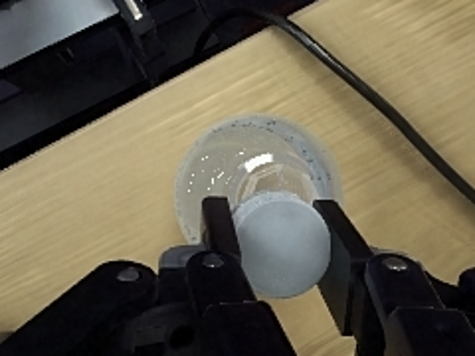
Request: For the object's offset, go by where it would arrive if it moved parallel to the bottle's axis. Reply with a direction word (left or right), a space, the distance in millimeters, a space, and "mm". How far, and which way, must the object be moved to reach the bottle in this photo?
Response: right 4.7 mm
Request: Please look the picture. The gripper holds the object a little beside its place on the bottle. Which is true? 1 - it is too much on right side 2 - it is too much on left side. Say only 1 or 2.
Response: 2
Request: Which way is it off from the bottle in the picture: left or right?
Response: Left
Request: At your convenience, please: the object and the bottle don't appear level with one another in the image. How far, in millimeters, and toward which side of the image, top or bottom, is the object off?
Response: Toward the bottom, 9.8 mm
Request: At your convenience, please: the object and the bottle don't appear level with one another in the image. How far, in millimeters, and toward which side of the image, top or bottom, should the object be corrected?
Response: Toward the top, 9.8 mm
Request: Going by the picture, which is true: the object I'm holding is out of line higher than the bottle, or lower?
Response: lower
